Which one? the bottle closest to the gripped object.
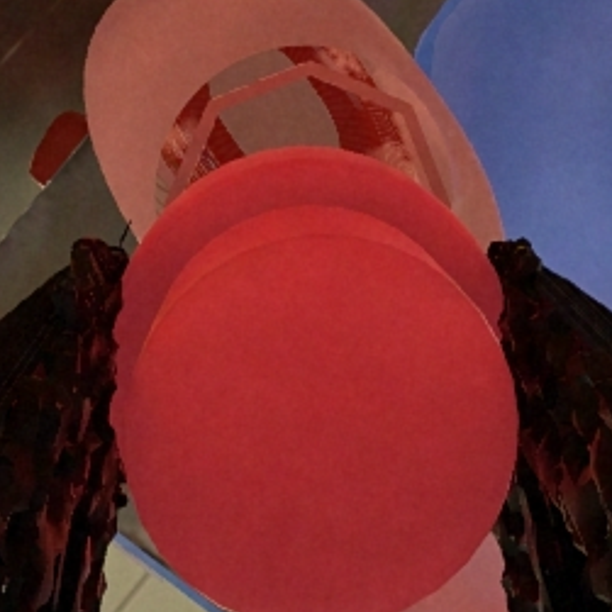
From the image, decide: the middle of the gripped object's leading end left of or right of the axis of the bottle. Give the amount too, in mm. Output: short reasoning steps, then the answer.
Leading end at [305, 334], bottle at [308, 204]
Gap along the axis ≈ 10.5 mm
Pushed straight on, it lands at [300, 307]
Its miss has a component of 8.2 px left
Scale that way ≈ 9.33 px/mm
Offset = 8.2 / 9.33 = 0.9 mm
So: 0.9 mm left
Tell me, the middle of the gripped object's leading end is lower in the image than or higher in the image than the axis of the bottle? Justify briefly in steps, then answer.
Leading end at [305, 334], bottle at [308, 204]
Gap along the axis ≈ 10.5 mm
Pushed straight on, it lands at [300, 307]
Its miss has a component of 103.2 px down in the image
Scale that way ≈ 9.33 px/mm
Offset = 103.2 / 9.33 = 11.1 mm
So: Lower
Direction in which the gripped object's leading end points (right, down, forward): [-0.07, 0.01, 1.00]
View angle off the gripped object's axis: 15 degrees
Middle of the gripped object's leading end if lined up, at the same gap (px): [314, 219]
